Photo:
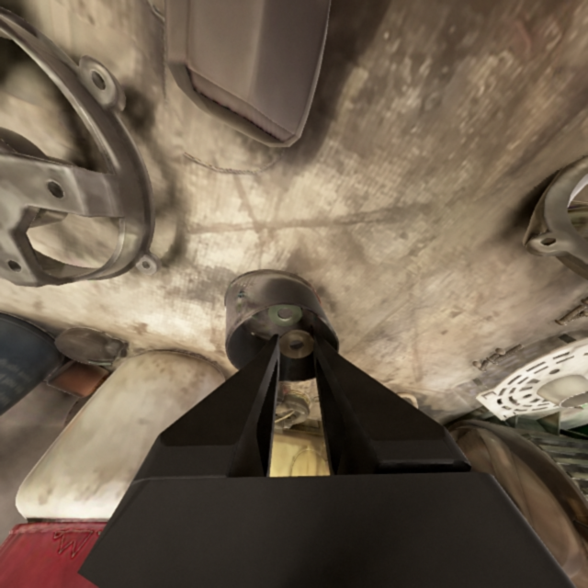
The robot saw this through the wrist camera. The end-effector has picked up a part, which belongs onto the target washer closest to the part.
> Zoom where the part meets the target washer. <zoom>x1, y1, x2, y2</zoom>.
<zoom>250, 280, 350, 380</zoom>
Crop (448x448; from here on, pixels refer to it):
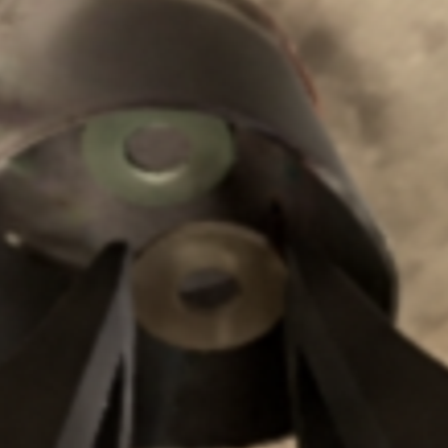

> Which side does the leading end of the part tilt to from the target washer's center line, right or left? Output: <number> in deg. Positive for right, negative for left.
+0.1

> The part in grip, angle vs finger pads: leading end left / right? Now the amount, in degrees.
Unclear from this view: somewhere between 46.0 degrees left and 23.0 degrees right. I'd look again from closer, or from another side.

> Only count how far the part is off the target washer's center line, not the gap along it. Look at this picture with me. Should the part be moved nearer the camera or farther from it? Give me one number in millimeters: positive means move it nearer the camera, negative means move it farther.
+2 mm

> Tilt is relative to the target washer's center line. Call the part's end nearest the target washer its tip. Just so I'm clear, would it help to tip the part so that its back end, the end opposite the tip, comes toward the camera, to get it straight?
No

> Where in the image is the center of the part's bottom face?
(208, 283)

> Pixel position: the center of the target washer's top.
(159, 151)

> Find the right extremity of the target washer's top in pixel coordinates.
(236, 151)

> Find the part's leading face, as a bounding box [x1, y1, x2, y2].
[126, 220, 289, 339]

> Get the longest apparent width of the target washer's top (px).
155 px

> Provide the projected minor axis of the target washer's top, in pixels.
116 px

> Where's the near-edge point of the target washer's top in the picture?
(157, 89)

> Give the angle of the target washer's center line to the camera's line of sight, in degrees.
41.7 degrees

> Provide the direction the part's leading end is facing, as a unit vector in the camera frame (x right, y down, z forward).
[-0.02, -0.49, 0.87]

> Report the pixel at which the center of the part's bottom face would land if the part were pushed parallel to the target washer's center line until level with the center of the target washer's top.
(204, 159)

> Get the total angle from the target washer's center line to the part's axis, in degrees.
6.0 degrees
